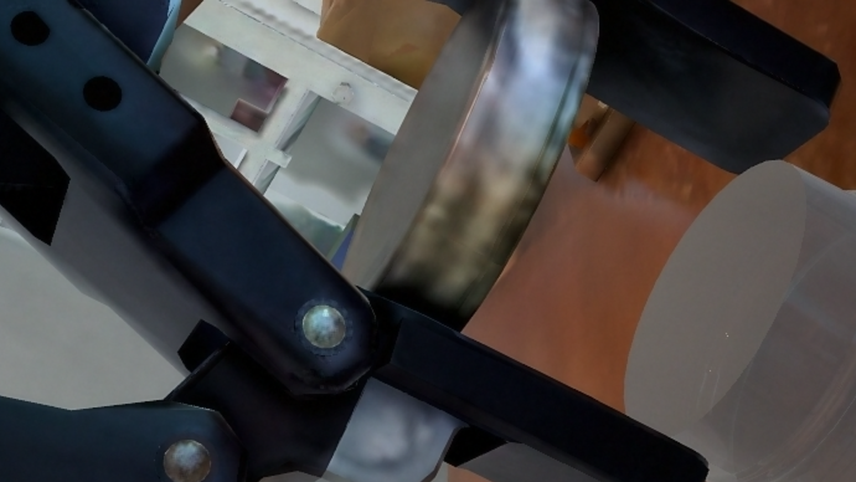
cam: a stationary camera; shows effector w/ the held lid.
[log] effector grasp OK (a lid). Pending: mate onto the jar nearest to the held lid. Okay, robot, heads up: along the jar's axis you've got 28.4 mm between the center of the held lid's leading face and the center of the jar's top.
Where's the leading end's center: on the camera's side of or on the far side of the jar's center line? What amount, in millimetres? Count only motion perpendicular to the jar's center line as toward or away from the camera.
0.6 mm to the far side
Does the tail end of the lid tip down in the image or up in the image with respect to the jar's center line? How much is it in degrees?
1 deg down
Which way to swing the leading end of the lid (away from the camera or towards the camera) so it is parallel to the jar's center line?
away
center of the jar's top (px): (708, 297)
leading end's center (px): (501, 185)
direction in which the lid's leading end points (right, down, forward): [0.89, 0.42, 0.20]
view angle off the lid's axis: 79 deg
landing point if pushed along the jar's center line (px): (708, 295)
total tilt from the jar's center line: 3 deg
